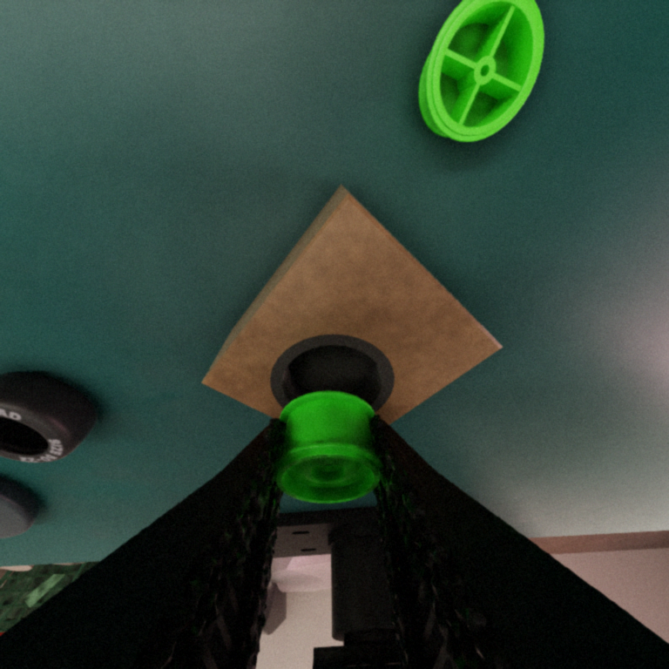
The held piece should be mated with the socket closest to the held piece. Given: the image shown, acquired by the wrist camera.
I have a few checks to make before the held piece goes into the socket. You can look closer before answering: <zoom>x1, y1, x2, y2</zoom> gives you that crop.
<zoom>230, 270, 450, 490</zoom>
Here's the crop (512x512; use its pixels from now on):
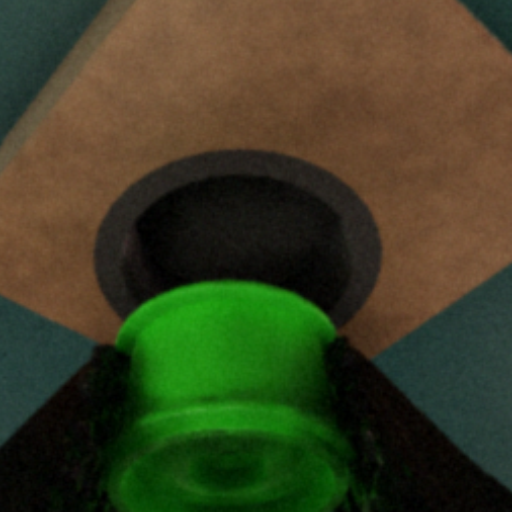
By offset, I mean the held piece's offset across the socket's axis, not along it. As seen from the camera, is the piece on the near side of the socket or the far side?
far
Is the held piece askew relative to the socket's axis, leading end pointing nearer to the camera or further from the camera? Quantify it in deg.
nearer, 3.2 degrees
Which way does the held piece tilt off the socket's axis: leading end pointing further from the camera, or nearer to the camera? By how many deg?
nearer, 3.2 degrees
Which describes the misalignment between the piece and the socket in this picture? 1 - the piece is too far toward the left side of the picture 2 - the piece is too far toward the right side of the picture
1
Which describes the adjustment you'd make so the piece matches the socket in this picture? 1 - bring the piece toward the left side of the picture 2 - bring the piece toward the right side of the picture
2
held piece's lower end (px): (227, 346)
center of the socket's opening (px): (238, 268)
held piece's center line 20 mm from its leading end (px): (228, 477)
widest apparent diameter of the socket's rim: 233 px
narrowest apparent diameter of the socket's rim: 170 px
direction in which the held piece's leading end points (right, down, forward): [-0.02, -0.59, 0.80]
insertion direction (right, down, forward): [-0.02, -0.55, 0.84]
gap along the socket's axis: 6.1 mm
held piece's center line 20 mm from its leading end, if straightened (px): (227, 473)
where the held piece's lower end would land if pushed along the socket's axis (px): (227, 316)
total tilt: 3.2 degrees
